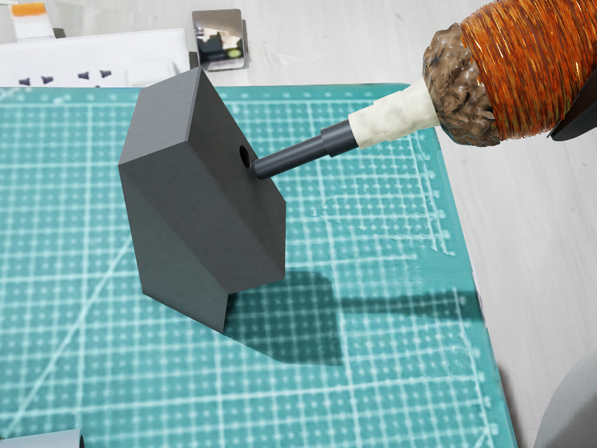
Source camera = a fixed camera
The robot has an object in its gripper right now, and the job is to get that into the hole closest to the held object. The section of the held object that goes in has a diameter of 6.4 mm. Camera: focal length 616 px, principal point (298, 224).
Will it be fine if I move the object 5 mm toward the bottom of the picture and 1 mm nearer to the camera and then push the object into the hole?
Not yet. That move goes the wrong way. Tilt the object's back end 3 degrees toward the bottom of the picture and 2 degrees nearer to the camera, pivoting on its leading end. Shift the object 5 mm toward the top of the picture and 1 mm nearer to the camera. Then push it straight in.
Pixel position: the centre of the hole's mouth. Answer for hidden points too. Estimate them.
(245, 157)
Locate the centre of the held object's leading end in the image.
(256, 171)
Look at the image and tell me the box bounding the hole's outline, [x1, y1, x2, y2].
[239, 145, 251, 169]
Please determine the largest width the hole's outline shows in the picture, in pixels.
26 px
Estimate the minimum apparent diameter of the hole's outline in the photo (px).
8 px
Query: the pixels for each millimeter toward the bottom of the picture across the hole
3.3
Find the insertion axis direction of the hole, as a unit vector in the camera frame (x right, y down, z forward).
[-0.92, 0.27, 0.29]
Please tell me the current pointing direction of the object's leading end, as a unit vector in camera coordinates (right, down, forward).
[-0.91, 0.33, 0.26]
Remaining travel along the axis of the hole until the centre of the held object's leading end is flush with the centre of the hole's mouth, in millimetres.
2 mm
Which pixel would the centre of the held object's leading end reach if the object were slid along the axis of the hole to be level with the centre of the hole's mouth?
(251, 173)
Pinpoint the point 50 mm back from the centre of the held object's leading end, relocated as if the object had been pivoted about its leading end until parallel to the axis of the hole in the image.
(417, 118)
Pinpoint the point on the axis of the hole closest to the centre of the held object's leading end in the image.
(250, 155)
